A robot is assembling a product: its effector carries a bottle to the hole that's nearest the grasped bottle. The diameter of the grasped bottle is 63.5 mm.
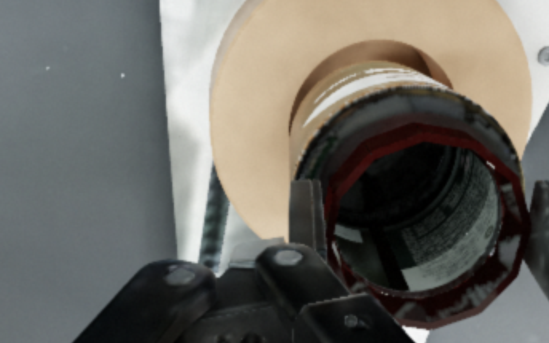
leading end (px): (371, 144)
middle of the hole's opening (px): (374, 128)
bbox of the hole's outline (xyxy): [289, 39, 458, 207]
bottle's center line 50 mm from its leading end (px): (389, 174)
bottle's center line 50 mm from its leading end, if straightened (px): (404, 190)
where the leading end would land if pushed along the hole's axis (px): (367, 139)
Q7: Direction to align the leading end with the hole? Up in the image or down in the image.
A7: up
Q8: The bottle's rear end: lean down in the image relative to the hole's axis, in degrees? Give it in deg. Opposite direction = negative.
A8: -6
